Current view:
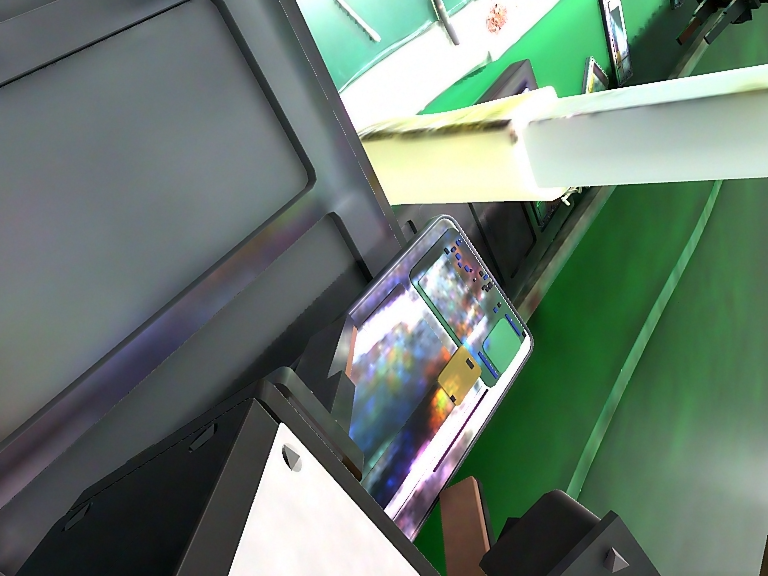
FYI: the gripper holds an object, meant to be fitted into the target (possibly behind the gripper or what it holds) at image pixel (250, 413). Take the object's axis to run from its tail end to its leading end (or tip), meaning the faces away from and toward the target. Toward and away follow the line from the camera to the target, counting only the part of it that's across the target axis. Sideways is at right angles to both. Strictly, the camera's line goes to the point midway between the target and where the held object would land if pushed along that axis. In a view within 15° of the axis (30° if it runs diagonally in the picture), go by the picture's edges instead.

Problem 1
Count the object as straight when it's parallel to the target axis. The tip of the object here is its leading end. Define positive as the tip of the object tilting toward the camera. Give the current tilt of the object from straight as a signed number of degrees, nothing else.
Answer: -13

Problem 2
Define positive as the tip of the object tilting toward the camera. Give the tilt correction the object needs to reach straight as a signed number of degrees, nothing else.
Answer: 13

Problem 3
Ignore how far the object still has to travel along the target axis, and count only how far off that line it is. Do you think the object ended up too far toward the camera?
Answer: No

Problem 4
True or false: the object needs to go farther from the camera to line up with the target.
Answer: False

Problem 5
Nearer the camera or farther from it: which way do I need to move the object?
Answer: Nearer the camera.

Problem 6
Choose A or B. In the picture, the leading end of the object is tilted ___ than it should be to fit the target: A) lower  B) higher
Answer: A

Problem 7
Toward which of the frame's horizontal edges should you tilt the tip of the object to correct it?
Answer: Toward the top edge

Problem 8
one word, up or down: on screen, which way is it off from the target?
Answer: up

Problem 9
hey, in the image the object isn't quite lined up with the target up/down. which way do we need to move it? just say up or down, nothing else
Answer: down

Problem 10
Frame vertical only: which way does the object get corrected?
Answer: Toward the bottom
